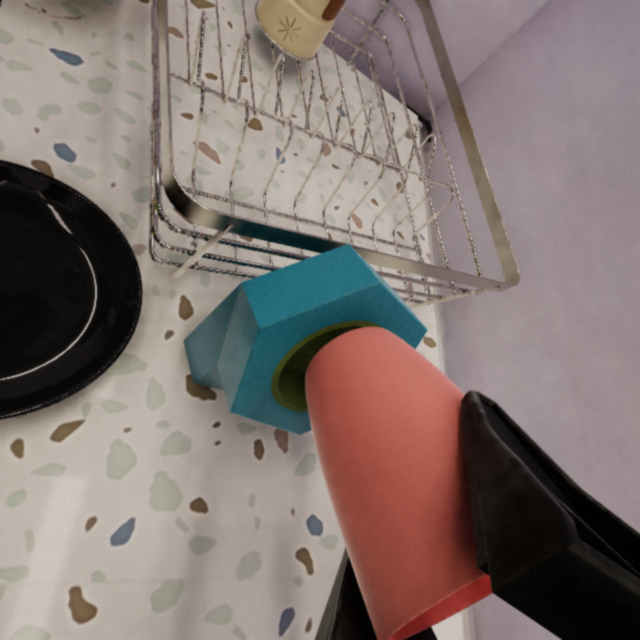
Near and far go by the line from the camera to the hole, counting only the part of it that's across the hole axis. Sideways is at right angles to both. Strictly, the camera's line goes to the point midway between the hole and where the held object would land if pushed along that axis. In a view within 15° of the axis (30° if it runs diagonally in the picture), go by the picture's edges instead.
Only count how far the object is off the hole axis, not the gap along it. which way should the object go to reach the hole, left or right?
left
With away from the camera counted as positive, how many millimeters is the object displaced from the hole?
-15.3 mm
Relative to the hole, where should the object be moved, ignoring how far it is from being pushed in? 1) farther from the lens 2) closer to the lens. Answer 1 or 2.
1
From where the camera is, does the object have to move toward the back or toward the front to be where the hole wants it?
back
